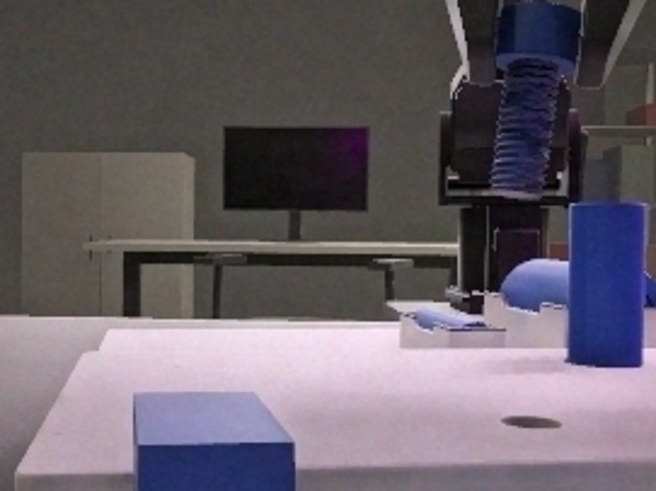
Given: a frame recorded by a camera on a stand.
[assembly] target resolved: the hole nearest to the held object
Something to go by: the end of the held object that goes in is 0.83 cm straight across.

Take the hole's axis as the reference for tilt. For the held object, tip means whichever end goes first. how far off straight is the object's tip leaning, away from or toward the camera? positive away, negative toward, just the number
-6°

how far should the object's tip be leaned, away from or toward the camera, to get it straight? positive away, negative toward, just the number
+6°

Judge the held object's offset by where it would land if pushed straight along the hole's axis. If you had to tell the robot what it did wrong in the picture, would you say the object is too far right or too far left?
I'd say it's too far left.

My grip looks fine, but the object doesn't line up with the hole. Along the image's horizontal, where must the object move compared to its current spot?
To the right of it.

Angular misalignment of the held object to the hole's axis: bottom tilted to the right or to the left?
left

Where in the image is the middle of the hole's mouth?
x=531, y=421

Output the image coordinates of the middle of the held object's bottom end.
x=515, y=194

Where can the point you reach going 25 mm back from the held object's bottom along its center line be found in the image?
x=540, y=35

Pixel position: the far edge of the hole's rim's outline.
x=531, y=416

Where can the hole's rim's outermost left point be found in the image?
x=501, y=419

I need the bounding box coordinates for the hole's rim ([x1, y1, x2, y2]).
[501, 415, 562, 428]

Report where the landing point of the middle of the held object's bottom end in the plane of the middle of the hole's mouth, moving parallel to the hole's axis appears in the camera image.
x=511, y=422

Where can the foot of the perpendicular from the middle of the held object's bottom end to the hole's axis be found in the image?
x=535, y=195
